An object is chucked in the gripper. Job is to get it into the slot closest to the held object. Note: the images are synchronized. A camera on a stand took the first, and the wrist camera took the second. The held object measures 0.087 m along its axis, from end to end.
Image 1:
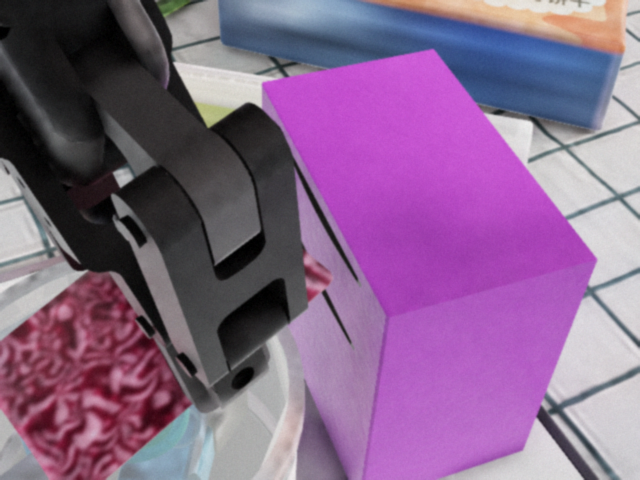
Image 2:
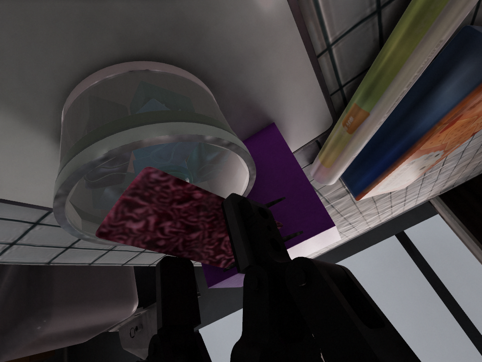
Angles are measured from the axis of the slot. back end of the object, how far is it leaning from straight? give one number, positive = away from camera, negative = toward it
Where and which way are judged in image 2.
+26°

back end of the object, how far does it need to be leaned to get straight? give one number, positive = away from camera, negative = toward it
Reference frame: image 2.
-26°
